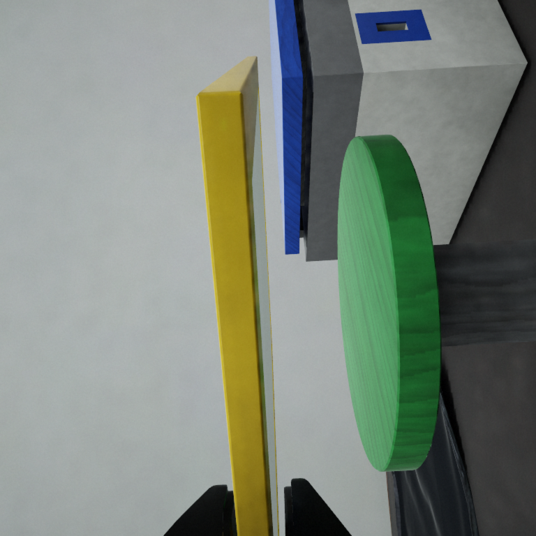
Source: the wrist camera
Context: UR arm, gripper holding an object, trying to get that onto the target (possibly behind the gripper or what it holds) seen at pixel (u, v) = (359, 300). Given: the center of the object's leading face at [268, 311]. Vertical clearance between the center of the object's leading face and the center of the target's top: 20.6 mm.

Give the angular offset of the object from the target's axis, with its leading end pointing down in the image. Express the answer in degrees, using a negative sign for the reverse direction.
1
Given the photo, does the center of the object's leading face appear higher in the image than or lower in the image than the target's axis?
lower
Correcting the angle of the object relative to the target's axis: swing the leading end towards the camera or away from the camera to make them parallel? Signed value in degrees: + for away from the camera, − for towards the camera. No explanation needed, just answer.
0
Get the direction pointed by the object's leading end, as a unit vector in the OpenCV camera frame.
[1.00, -0.05, -0.01]
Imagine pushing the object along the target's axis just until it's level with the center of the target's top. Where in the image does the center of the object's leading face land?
[359, 306]
